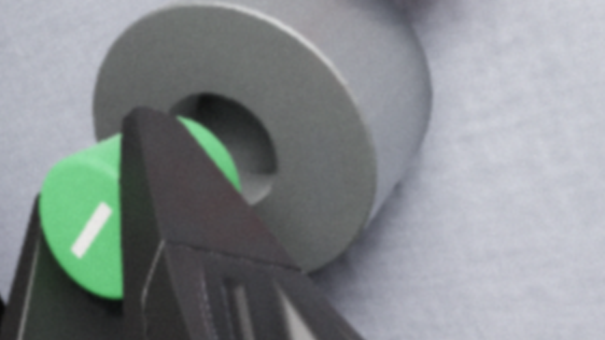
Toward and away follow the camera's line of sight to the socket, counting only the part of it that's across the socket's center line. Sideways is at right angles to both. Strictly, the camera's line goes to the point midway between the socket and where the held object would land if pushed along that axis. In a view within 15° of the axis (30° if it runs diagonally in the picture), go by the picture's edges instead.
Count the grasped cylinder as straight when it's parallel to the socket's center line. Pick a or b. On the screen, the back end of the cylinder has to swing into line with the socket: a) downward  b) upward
a

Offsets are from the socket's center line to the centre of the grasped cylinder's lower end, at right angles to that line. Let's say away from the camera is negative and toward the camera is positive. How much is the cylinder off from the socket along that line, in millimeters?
+4.9 mm
